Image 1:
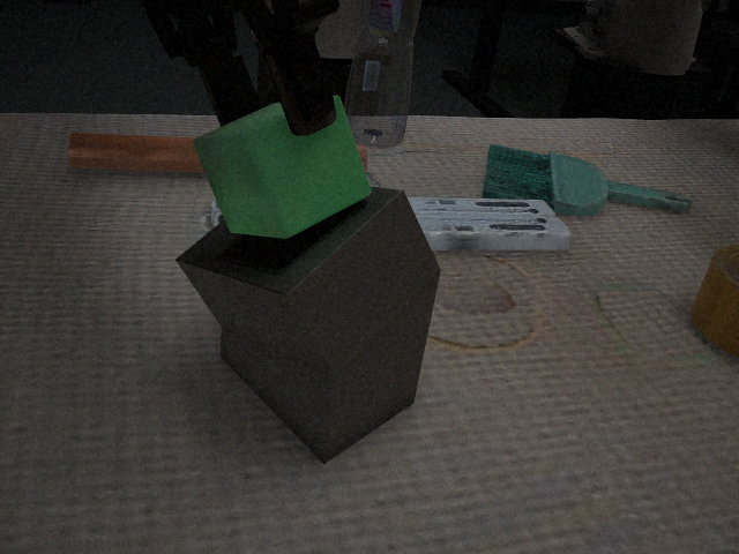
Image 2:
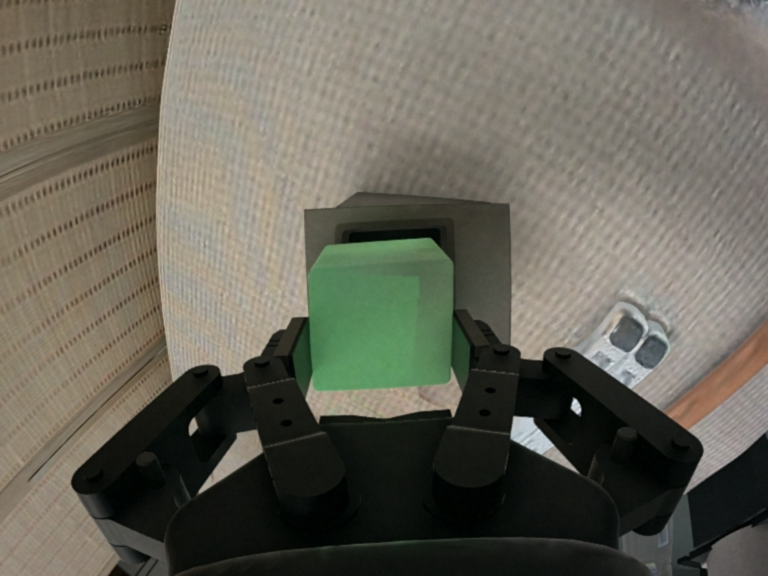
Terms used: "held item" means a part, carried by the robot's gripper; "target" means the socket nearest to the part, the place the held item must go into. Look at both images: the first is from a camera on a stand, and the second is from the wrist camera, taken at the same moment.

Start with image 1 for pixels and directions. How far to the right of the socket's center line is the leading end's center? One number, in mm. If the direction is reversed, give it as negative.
8.8

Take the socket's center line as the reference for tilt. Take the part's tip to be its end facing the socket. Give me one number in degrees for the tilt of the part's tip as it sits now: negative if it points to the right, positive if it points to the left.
+9°

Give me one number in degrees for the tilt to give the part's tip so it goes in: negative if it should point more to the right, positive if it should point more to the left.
-9°

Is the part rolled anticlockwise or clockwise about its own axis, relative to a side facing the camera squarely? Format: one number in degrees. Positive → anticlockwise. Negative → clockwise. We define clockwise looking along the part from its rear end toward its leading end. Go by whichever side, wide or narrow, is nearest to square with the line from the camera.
30

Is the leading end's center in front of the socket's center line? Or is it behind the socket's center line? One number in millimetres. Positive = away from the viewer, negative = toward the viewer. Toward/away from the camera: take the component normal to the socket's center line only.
-4.1

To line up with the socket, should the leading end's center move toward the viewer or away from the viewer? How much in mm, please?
away, 4.1 mm

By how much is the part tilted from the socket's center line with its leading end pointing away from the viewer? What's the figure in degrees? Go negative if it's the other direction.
-8

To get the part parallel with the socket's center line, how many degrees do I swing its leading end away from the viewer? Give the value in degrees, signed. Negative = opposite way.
8

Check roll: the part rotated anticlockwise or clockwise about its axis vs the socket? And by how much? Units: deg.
anticlockwise, 1°

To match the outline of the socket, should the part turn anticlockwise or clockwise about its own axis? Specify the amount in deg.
clockwise, 1°
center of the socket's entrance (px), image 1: [288, 230]
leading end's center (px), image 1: [299, 214]
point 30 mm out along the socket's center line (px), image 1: [260, 181]
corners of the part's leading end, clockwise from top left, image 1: [228, 233], [307, 191], [373, 193], [289, 241]
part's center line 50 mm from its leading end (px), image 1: [263, 117]
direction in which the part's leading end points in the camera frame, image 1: [0.30, 0.88, 0.37]
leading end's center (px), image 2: [377, 292]
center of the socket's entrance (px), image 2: [392, 278]
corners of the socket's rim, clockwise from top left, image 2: [335, 228], [446, 224], [448, 327], [340, 330]
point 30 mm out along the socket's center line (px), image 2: [391, 283]
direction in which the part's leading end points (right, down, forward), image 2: [-0.04, -0.29, 0.96]
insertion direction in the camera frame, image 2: [0.03, -0.10, 0.99]
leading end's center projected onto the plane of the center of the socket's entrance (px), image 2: [378, 290]
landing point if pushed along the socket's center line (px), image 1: [306, 225]

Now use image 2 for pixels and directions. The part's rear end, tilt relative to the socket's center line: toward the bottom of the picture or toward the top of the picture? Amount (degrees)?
down, 11°

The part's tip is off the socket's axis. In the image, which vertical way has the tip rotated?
Up
